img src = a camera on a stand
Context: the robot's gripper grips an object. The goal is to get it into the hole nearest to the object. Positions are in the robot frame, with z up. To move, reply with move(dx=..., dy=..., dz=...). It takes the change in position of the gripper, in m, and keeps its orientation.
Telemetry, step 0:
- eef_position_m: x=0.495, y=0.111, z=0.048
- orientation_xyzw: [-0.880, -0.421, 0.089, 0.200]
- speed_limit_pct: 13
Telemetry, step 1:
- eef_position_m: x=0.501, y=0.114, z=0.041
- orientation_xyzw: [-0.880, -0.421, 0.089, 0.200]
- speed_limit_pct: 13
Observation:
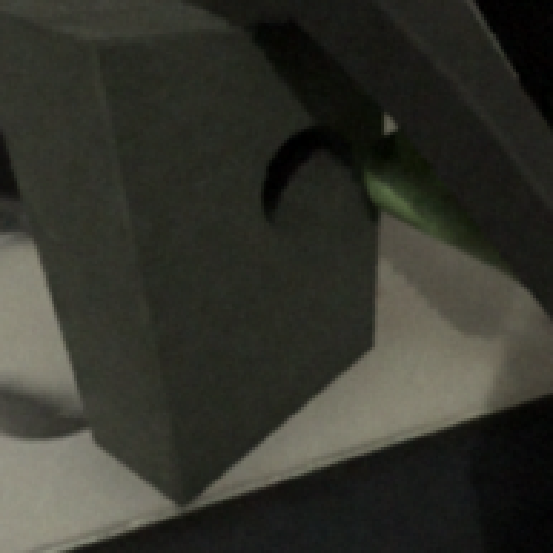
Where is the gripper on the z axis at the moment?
0.041

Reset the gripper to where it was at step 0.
move(dx=-0.006, dy=-0.003, dz=0.007)

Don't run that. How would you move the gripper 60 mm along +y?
move(dx=0.000, dy=0.060, dz=0.000)
